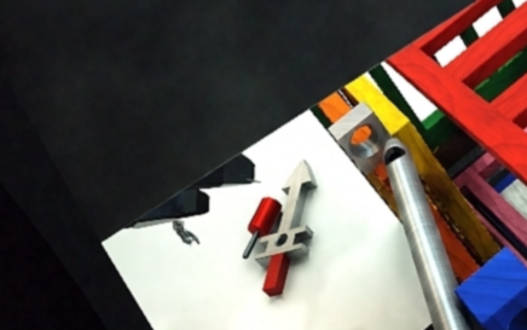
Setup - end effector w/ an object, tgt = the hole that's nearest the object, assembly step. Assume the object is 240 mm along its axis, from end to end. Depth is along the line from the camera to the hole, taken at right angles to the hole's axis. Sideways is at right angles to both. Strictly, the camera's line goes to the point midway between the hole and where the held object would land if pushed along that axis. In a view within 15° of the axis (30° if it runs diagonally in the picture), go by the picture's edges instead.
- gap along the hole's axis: 10.7 mm

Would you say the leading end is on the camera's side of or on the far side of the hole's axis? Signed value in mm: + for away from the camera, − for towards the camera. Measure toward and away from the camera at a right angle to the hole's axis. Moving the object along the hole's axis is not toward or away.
-0.3
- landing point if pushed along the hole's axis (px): (378, 128)
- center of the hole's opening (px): (366, 140)

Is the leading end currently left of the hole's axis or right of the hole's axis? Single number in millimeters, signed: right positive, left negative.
5.1

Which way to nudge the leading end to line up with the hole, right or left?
left
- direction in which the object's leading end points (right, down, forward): [-0.23, -0.50, 0.83]

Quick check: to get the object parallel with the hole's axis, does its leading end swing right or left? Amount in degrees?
left, 13.7 degrees

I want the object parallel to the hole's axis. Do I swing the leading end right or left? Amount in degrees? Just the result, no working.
left, 13.7 degrees
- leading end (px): (392, 144)
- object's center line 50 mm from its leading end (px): (430, 258)
